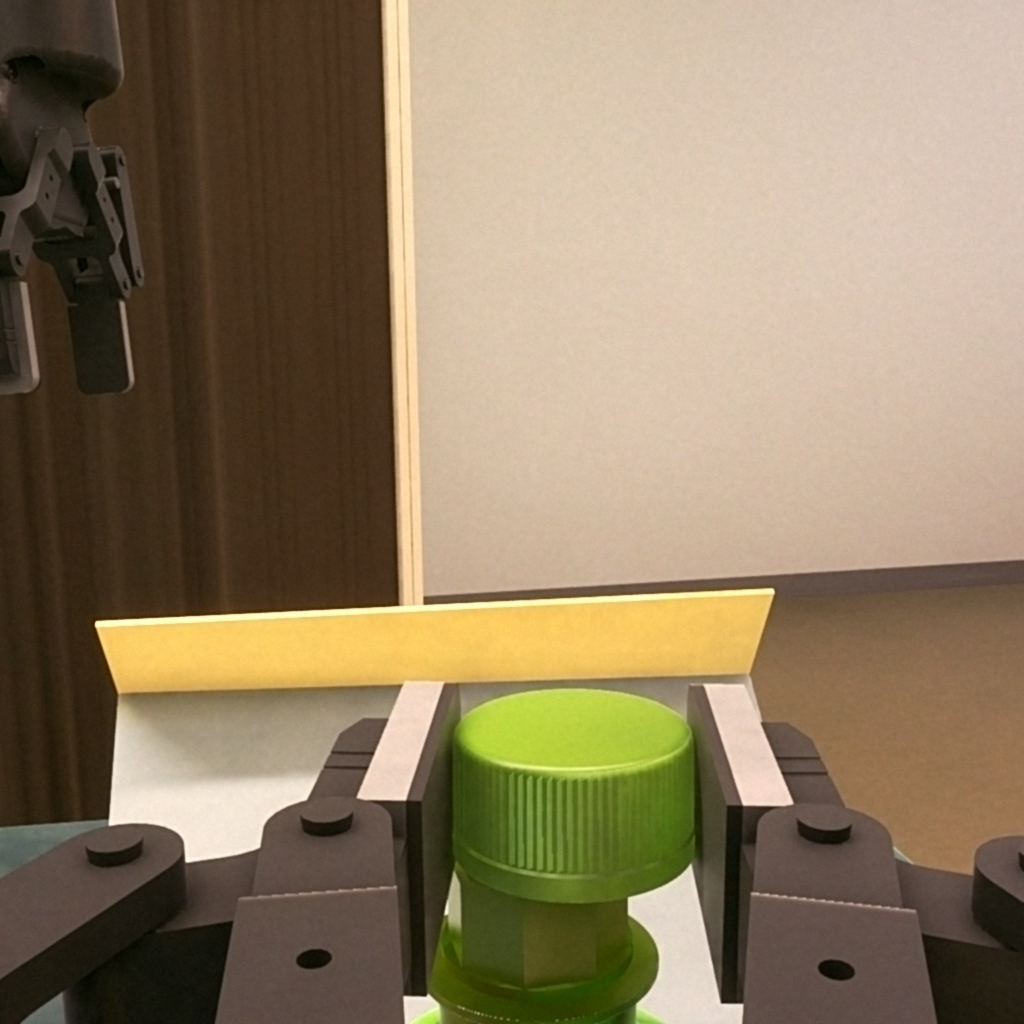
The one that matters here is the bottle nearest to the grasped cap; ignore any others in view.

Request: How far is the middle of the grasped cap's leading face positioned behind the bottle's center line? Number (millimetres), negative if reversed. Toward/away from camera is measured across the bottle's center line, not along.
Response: -12.3

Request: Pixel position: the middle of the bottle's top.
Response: [536, 857]

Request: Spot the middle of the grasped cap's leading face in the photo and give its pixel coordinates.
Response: [573, 844]

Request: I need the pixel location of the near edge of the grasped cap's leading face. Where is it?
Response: [575, 903]

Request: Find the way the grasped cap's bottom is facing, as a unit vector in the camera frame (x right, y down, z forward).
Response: [0.01, 0.98, 0.18]

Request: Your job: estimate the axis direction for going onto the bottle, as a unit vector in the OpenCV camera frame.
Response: [0.01, 0.98, 0.18]

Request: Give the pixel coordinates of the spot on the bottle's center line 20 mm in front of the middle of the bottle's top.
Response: [535, 718]

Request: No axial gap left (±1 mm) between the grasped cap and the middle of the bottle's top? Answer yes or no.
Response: no

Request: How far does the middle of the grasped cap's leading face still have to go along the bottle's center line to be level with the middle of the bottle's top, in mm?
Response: 7.9 mm

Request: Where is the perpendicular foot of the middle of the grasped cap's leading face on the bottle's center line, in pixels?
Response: [536, 803]

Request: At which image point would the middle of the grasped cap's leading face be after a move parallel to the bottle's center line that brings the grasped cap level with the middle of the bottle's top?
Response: [573, 902]
